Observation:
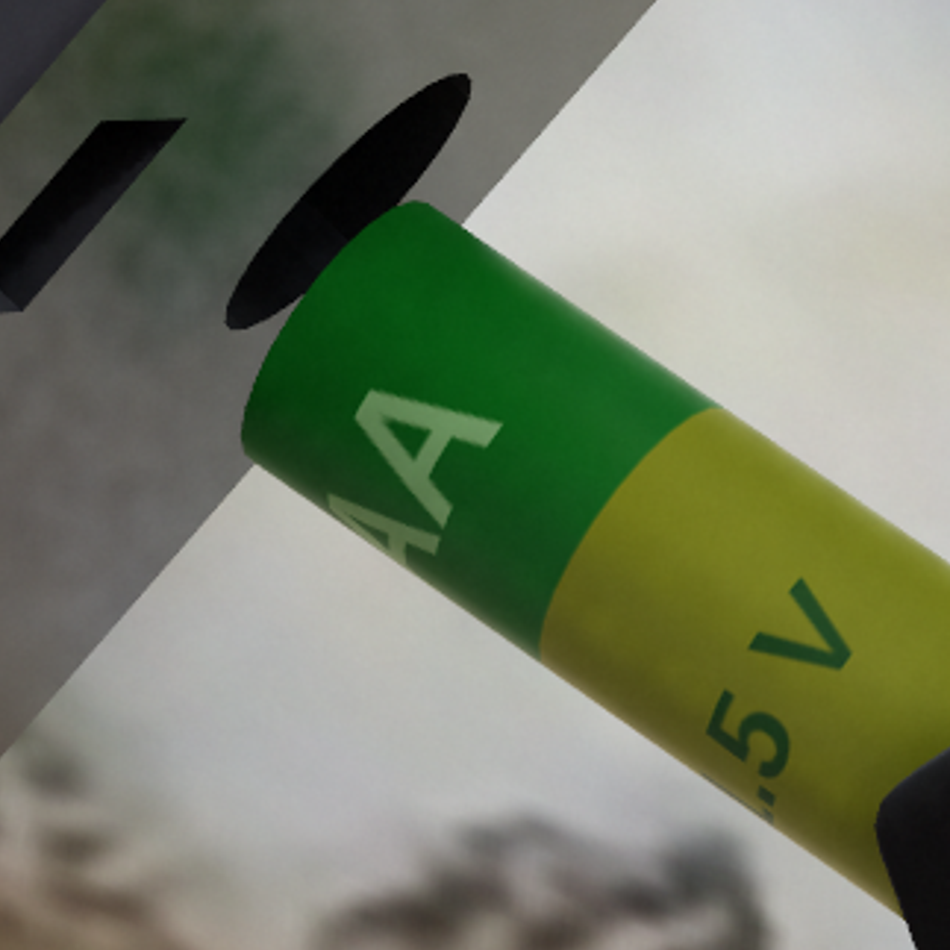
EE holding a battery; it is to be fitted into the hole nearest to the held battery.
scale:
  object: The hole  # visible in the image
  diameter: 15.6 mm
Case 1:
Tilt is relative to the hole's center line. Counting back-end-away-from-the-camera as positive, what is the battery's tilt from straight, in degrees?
-6.6 degrees
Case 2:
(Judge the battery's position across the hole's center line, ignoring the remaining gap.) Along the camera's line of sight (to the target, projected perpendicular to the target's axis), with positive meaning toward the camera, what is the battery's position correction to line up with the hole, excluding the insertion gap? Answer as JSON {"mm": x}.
{"mm": -2.0}
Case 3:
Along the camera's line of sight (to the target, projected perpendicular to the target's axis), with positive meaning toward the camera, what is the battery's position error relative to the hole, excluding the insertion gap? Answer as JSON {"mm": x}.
{"mm": 2.0}
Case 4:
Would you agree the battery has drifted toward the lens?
Yes
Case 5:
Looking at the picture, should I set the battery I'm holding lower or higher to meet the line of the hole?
higher
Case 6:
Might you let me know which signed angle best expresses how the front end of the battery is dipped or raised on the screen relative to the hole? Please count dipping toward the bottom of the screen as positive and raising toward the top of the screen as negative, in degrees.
+8.5°
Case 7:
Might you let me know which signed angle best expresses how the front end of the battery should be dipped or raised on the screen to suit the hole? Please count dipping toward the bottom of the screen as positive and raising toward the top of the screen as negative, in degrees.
-8.5°
